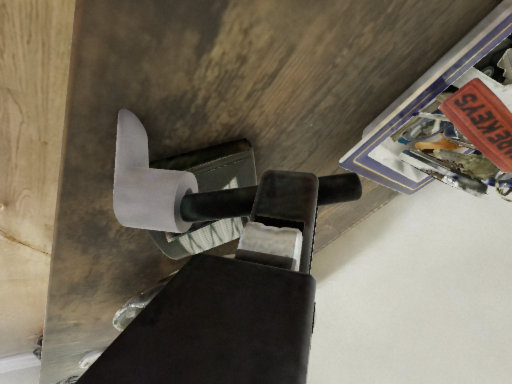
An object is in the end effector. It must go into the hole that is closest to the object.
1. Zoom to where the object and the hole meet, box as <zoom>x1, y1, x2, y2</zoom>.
<zoom>110, 120, 270, 280</zoom>
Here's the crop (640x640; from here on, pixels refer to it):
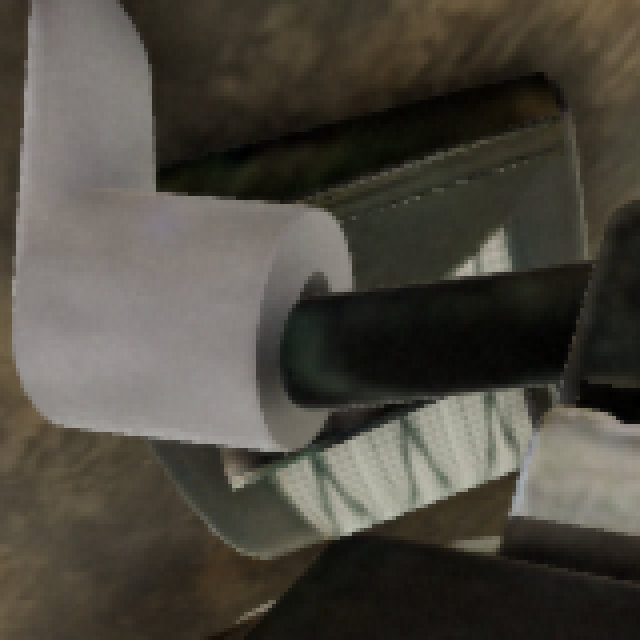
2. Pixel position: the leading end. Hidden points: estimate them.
(293, 355)
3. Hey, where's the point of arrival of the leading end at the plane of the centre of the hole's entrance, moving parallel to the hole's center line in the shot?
(276, 354)
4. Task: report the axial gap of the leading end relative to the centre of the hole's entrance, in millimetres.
2 mm
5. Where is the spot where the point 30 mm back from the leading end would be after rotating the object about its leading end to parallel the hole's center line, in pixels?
(569, 385)
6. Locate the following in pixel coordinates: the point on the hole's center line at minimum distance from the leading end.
(326, 331)
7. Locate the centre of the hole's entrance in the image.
(310, 329)
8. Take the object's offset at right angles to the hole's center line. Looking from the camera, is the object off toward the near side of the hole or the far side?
Near side
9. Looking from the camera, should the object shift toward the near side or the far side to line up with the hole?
Far side
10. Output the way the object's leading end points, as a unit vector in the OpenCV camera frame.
[-0.98, 0.13, 0.15]
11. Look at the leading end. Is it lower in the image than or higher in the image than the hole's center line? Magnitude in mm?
Lower, 3 mm
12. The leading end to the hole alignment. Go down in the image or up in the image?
Up
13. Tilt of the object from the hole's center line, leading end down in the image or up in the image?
Down
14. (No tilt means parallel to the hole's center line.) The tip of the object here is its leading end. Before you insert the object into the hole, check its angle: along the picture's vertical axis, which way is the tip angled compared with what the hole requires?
Down
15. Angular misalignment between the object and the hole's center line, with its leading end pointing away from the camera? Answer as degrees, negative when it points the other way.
3
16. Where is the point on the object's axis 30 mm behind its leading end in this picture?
(566, 320)
